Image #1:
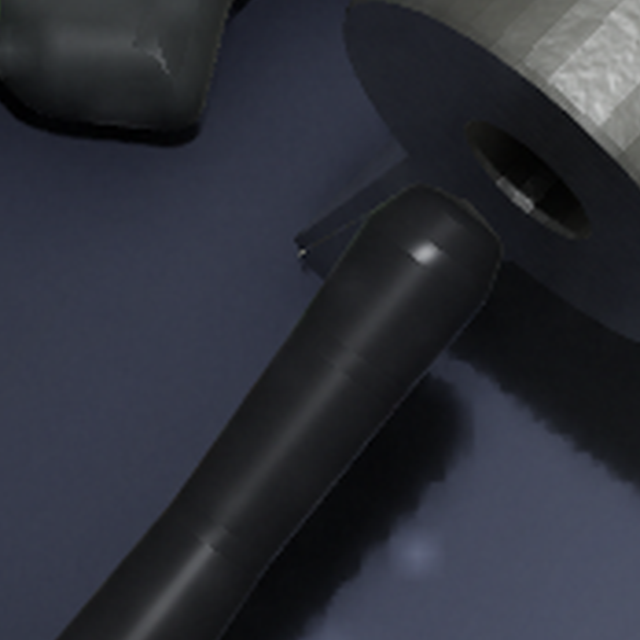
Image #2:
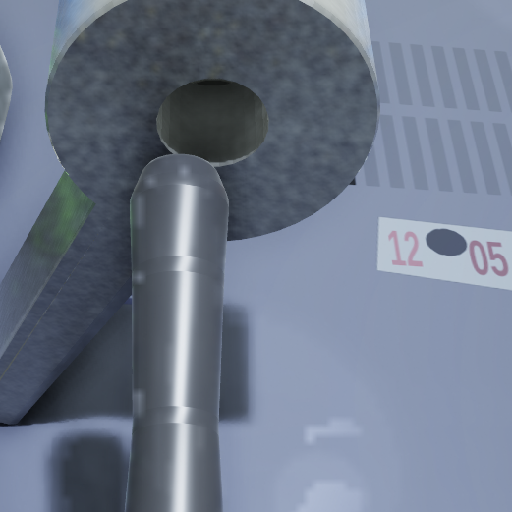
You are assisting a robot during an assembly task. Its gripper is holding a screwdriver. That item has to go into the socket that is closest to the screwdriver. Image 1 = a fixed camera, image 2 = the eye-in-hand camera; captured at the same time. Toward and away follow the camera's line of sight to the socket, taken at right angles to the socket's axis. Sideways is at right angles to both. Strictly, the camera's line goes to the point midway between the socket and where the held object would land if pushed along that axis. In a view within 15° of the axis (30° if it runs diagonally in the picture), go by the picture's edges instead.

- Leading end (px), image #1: (470, 202)
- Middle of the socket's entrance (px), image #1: (527, 180)
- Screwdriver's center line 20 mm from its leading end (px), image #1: (282, 450)
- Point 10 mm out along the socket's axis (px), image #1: (423, 290)
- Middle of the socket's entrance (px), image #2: (212, 124)
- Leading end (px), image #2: (180, 164)
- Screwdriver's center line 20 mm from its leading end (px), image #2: (176, 357)
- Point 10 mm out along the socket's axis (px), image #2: (213, 194)
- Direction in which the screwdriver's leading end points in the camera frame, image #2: [0.00, -0.90, 0.44]
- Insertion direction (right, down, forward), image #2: [-0.01, -0.72, 0.69]
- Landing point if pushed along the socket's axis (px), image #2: (180, 147)
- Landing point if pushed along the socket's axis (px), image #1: (495, 174)

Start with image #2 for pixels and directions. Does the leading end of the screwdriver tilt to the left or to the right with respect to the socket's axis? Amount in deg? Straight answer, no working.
0 degrees

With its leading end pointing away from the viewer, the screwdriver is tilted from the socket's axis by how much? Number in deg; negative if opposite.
-17

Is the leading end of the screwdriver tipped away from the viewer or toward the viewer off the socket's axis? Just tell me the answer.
Toward

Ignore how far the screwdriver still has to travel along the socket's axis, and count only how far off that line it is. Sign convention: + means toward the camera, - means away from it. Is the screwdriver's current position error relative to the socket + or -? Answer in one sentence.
The error is -.
